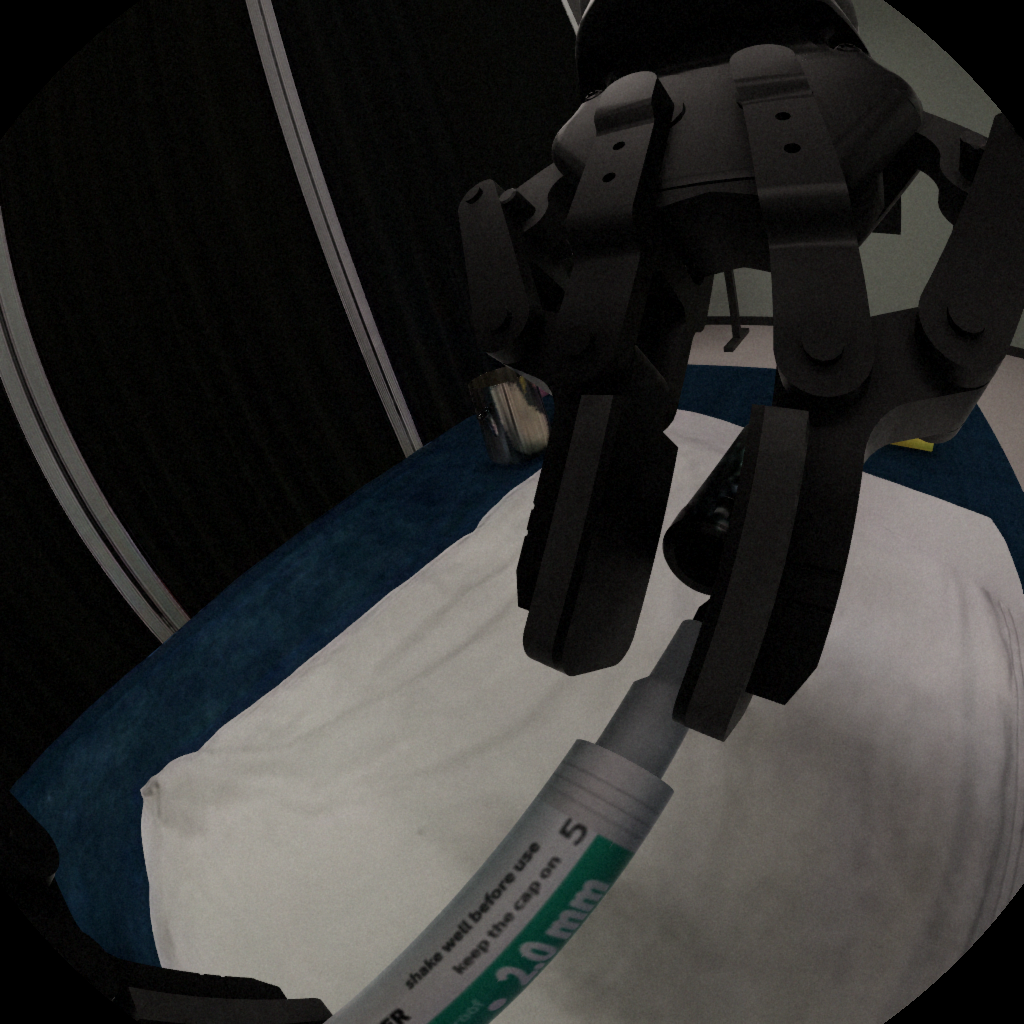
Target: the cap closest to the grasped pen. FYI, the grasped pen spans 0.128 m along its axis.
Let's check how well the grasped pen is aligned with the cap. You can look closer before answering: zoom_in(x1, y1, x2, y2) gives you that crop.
zoom_in(550, 460, 820, 730)
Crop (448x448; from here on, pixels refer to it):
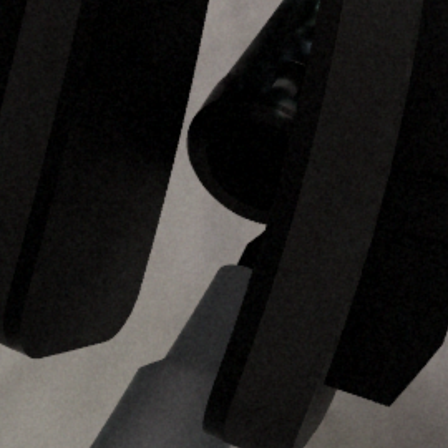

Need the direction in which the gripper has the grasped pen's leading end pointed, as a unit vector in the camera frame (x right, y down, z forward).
[0.58, -0.67, 0.46]

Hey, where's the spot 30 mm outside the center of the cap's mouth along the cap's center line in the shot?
[104, 414]

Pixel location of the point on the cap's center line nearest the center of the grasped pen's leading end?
[254, 174]

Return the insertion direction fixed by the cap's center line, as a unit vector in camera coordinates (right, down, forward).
[0.63, -0.56, 0.54]

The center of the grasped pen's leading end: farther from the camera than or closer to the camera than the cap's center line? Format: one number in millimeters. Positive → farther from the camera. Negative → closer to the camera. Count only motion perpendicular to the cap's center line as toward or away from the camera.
6.5

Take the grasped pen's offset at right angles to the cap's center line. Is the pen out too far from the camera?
Yes

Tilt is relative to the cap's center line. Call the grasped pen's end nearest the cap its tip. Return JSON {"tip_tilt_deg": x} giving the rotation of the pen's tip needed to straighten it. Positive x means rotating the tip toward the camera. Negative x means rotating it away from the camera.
{"tip_tilt_deg": -8}

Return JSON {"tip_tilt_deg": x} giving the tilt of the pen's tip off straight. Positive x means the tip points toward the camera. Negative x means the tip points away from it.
{"tip_tilt_deg": 8}

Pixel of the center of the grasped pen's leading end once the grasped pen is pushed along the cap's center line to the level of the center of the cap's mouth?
[275, 226]

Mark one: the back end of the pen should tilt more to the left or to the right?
left

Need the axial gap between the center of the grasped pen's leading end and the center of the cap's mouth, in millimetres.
1.1

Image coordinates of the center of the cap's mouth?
[258, 167]
